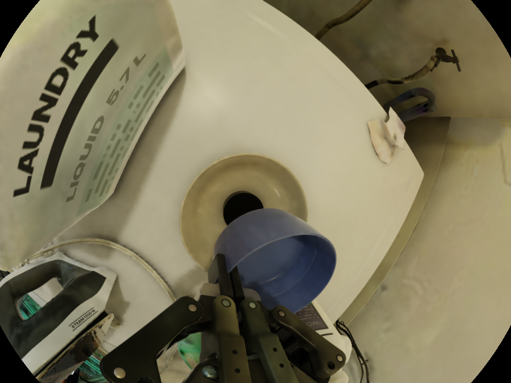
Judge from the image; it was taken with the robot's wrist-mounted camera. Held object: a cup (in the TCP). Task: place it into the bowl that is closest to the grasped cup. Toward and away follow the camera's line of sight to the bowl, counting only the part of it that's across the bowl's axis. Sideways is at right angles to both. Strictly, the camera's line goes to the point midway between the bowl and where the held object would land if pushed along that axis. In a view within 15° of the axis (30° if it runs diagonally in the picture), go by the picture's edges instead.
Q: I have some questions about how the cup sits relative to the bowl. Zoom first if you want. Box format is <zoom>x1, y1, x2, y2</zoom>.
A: <zoom>110, 110, 350, 350</zoom>
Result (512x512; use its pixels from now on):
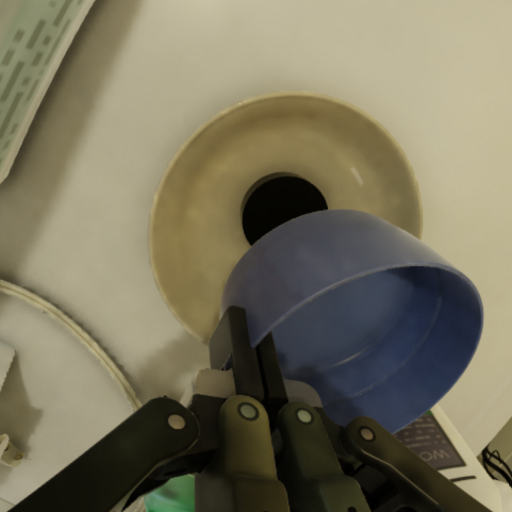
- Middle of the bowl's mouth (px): (294, 242)
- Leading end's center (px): (321, 298)
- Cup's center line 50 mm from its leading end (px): (368, 374)
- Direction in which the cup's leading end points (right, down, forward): [-0.33, -0.35, 0.88]
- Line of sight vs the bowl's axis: 23°
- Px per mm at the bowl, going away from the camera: 1.9
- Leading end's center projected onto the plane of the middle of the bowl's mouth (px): (312, 282)

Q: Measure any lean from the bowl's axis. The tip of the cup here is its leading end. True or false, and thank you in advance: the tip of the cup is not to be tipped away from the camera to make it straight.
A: False

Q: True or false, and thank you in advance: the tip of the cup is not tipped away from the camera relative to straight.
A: True

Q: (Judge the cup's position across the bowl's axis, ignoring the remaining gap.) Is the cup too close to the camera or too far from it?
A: Too far
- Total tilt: 12°
